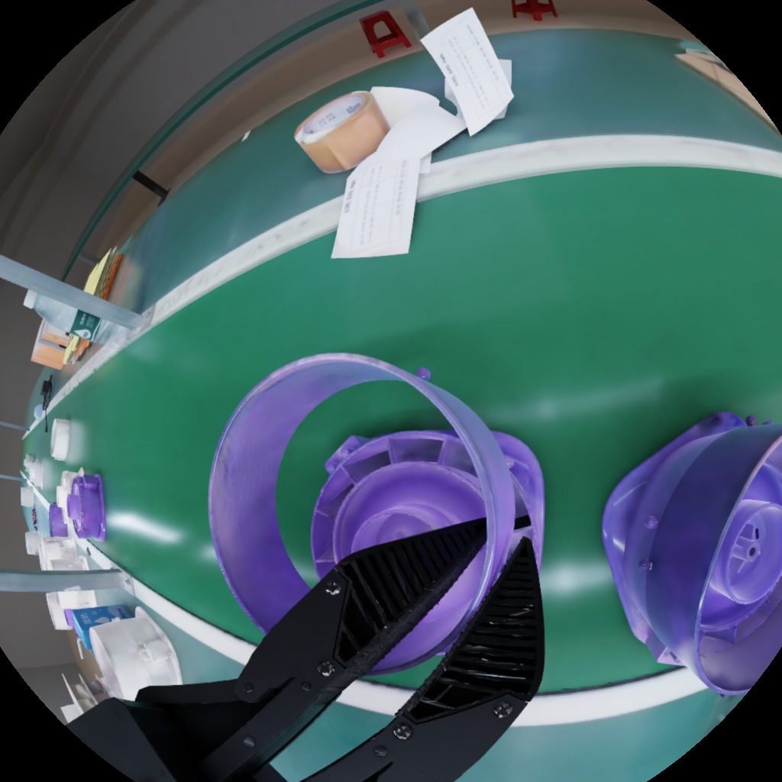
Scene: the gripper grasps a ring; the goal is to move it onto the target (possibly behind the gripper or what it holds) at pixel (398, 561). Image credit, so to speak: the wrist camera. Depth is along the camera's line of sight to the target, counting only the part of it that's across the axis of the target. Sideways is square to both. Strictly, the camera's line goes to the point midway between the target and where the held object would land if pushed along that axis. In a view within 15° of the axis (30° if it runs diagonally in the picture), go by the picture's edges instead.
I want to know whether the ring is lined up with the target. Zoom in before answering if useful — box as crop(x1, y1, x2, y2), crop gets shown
crop(190, 340, 560, 710)
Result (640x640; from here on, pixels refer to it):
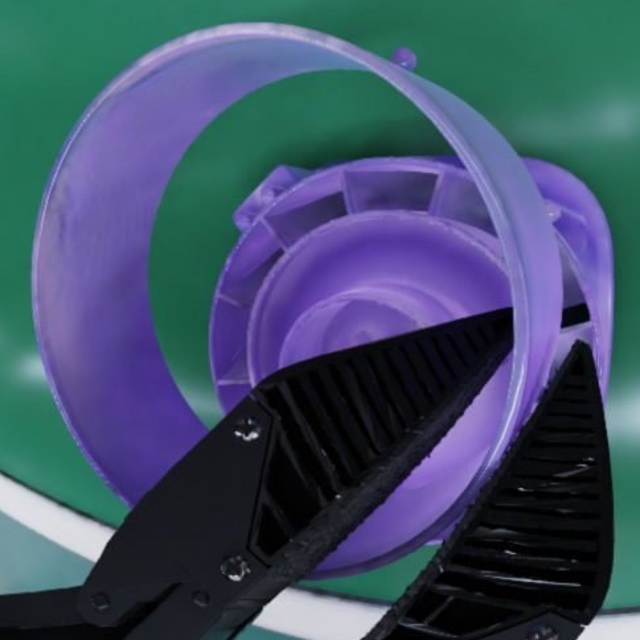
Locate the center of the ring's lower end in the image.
[318, 291]
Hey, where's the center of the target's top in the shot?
[360, 383]
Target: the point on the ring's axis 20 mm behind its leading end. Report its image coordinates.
[282, 301]
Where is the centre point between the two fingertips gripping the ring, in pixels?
[551, 332]
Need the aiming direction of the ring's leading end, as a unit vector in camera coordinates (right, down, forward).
[0.38, 0.21, 0.90]
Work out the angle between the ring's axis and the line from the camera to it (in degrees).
26
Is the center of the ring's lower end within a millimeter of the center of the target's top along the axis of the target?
yes
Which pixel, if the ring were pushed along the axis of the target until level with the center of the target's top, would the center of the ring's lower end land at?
[320, 291]
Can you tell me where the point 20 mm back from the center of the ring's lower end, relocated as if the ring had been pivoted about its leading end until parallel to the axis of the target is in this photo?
[282, 300]
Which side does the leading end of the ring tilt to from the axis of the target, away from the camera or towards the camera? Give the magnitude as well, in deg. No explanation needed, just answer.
0 deg
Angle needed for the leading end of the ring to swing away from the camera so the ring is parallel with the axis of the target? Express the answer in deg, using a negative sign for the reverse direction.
0
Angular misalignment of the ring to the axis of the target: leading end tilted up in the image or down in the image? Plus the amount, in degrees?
1 deg up
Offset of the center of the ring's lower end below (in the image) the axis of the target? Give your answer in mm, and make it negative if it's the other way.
-27
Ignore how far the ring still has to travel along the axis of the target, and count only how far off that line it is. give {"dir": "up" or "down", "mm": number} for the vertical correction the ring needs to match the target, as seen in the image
{"dir": "down", "mm": 27}
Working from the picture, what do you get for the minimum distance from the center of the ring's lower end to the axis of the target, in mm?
27
